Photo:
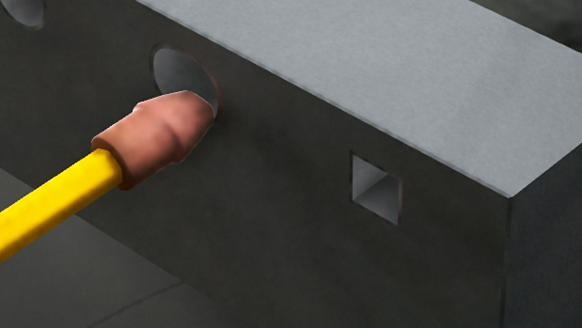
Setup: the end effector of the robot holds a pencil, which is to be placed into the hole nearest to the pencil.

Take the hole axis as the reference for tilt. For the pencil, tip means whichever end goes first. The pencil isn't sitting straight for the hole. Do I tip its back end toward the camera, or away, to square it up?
Toward

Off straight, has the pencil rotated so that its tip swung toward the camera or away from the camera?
Toward the camera

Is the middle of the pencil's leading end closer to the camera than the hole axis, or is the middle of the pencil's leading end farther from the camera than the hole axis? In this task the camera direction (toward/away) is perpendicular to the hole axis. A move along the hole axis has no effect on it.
Closer

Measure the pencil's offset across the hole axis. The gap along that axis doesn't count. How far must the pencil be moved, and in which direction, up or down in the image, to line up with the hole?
4.8 mm up

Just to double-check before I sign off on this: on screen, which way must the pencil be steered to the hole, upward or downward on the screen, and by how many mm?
Upward, 4.8 mm

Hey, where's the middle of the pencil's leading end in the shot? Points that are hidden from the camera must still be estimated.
x=202, y=104

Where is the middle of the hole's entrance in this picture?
x=185, y=85

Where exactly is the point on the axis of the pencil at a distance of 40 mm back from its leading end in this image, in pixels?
x=34, y=215

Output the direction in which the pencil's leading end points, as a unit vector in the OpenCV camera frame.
[0.75, -0.50, 0.44]

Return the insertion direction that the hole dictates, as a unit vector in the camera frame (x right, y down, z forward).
[0.69, -0.47, 0.55]

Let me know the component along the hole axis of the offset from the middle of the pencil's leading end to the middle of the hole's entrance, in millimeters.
2.5 mm

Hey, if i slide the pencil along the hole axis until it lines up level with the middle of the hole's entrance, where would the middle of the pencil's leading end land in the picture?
x=211, y=98

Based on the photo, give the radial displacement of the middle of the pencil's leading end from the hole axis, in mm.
6.8 mm
